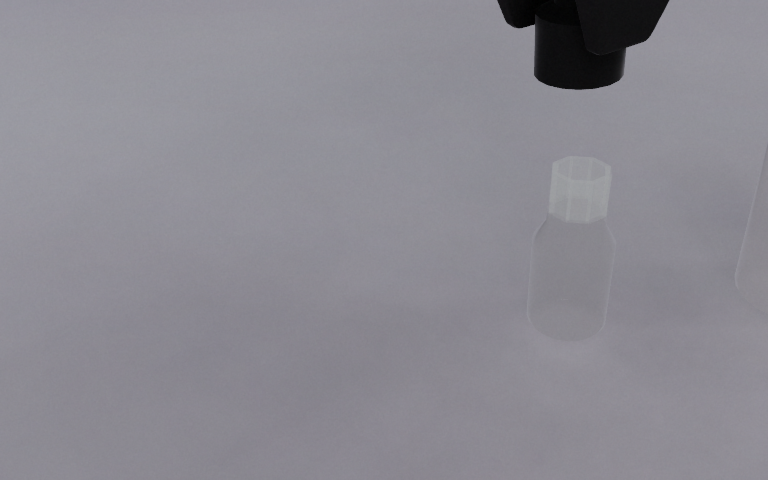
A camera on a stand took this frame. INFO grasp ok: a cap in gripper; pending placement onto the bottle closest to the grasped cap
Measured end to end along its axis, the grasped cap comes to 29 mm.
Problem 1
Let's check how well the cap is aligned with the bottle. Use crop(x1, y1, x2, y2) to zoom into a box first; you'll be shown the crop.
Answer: crop(410, 0, 680, 270)
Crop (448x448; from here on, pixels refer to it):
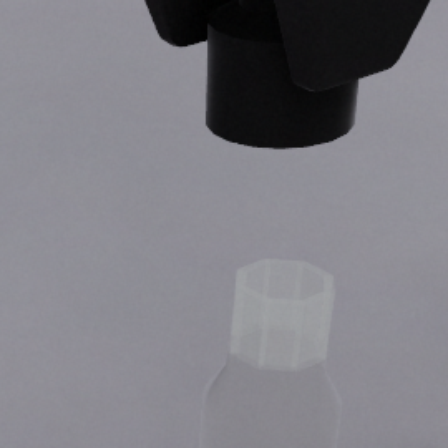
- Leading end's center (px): (279, 120)
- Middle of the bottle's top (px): (285, 280)
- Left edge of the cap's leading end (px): (205, 118)
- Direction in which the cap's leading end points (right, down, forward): [0.08, 0.82, 0.56]
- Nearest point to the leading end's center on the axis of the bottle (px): (304, 110)
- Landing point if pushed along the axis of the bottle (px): (262, 292)
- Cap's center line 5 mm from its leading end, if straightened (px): (282, 81)
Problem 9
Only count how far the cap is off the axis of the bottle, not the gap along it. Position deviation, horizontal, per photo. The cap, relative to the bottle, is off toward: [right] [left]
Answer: Left
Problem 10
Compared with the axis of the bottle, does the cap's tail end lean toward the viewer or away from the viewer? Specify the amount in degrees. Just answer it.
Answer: Toward, 3°
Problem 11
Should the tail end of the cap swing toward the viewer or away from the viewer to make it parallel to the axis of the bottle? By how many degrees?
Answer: Away, 3°
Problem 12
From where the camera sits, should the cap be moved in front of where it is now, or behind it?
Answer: behind
